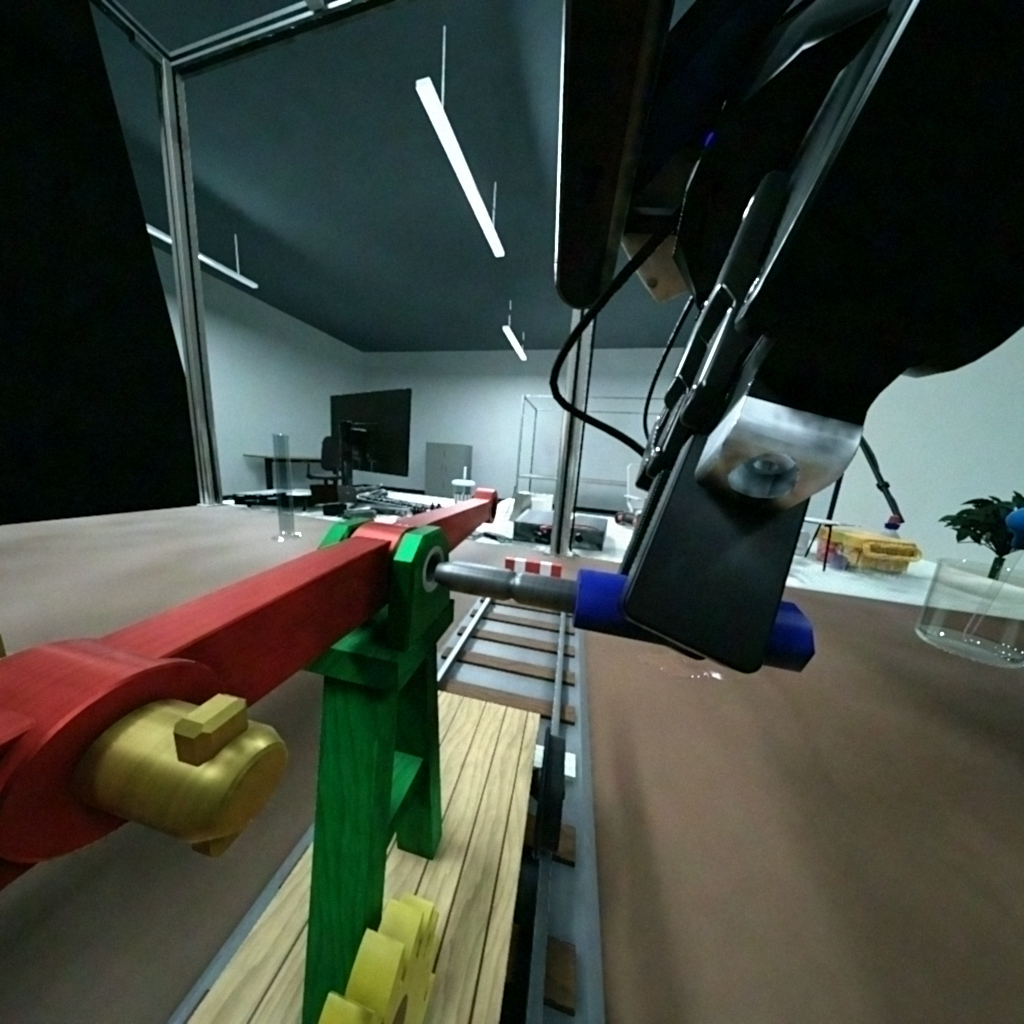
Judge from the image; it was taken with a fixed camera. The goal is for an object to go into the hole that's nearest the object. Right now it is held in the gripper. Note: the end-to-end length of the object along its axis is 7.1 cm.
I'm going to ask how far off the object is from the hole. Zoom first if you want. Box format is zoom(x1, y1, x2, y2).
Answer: zoom(350, 470, 570, 690)
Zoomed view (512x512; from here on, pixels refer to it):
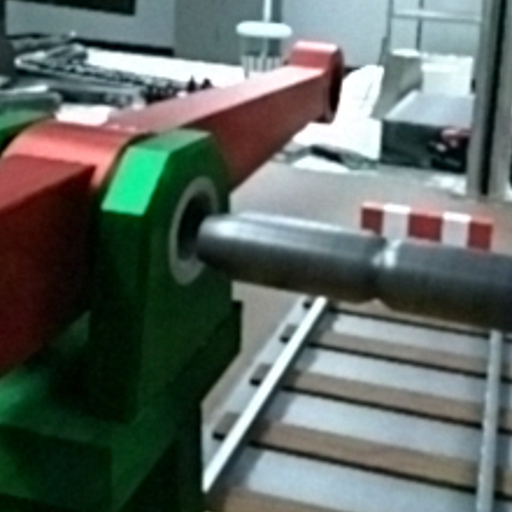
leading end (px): (205, 239)
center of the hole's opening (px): (193, 229)
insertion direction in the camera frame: [-0.98, -0.11, 0.18]
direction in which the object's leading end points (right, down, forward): [-0.98, -0.13, 0.17]
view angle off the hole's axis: 66°
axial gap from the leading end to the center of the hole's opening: 5.1 mm
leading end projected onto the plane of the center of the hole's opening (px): (158, 231)
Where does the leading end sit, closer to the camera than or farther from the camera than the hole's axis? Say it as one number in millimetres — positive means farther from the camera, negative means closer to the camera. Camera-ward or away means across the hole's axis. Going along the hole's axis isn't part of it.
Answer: -8.3
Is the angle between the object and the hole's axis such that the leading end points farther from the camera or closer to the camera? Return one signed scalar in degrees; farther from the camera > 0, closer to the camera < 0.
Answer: -1
